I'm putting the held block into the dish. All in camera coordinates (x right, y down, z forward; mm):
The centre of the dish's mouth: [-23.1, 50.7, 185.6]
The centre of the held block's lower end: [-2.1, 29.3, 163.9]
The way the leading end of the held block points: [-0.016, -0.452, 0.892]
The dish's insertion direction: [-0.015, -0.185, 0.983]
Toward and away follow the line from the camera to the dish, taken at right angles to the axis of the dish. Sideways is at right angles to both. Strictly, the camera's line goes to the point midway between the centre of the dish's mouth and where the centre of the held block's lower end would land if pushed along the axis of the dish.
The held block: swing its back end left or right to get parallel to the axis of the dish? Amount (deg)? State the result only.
2 degrees left

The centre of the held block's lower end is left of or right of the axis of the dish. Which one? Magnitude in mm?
16.9 mm right

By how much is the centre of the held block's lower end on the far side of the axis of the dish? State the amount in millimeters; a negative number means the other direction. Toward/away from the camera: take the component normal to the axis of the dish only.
-27.7

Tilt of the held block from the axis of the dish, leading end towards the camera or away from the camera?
Towards
